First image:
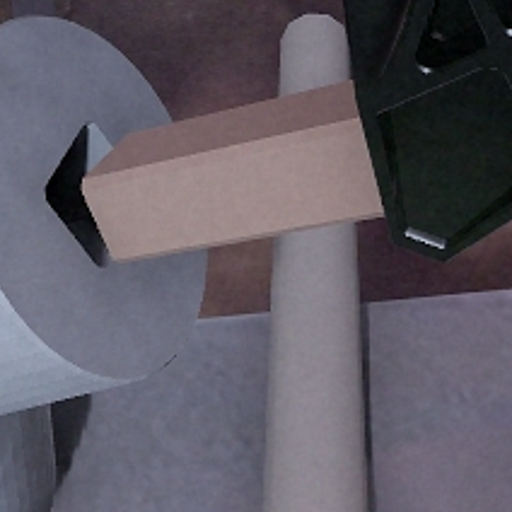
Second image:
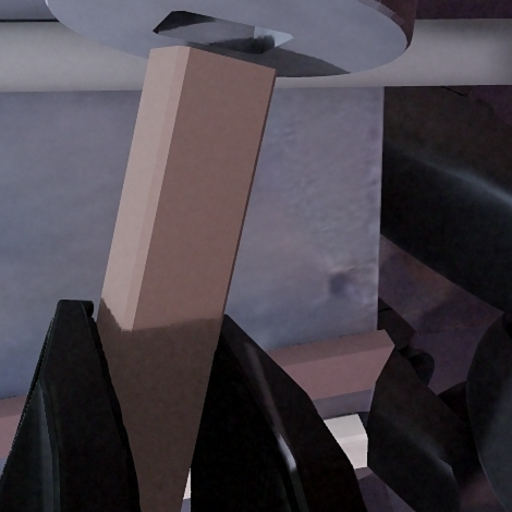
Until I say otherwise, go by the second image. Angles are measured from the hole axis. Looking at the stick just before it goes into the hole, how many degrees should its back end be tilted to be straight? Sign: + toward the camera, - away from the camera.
+6°
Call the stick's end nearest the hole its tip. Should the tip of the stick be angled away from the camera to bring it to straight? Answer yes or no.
yes
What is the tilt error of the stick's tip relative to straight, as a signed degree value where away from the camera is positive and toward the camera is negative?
-6°
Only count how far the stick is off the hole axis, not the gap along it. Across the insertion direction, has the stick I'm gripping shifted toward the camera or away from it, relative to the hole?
It has shifted away from the camera.
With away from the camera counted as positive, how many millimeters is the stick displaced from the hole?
1.8 mm
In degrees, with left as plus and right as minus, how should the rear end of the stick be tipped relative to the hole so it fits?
-3°
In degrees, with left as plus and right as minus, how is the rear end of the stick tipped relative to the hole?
+3°
